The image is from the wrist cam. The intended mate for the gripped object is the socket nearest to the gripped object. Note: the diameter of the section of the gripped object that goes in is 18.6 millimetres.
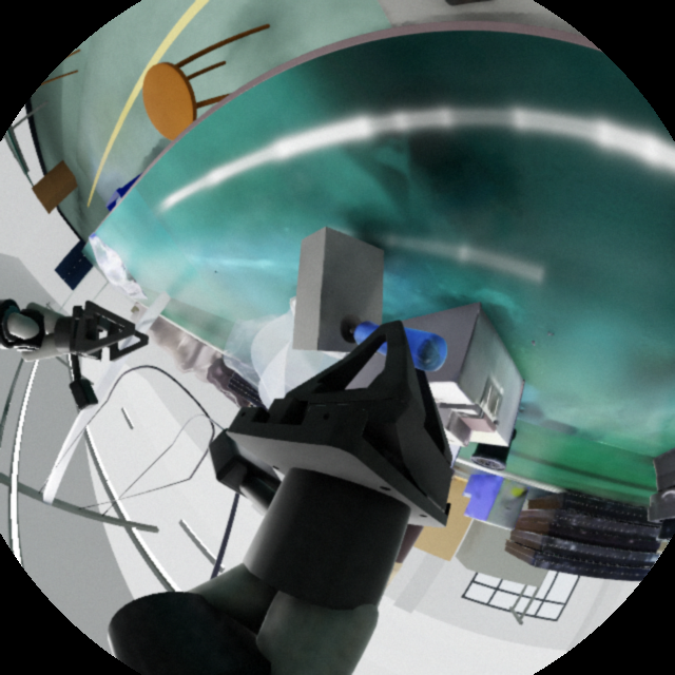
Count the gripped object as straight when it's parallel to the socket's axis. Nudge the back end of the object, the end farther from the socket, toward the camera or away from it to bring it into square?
Away from it
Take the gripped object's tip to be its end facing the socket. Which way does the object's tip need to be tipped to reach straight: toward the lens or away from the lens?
Toward the lens, by 10°.
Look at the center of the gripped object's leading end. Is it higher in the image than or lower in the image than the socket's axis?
lower
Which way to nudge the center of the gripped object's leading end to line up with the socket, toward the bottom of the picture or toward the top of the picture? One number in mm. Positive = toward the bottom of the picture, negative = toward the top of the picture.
-2
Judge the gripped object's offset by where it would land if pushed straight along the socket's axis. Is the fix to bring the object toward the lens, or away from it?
Away from the lens, 2 mm.
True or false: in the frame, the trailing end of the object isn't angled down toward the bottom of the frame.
False
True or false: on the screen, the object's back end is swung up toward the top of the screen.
False
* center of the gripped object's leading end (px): (351, 330)
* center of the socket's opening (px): (351, 328)
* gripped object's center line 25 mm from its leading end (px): (370, 335)
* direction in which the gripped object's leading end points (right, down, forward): [-0.49, -0.17, 0.86]
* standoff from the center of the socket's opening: 3 mm
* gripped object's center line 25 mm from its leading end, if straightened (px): (374, 329)
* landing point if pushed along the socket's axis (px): (349, 330)
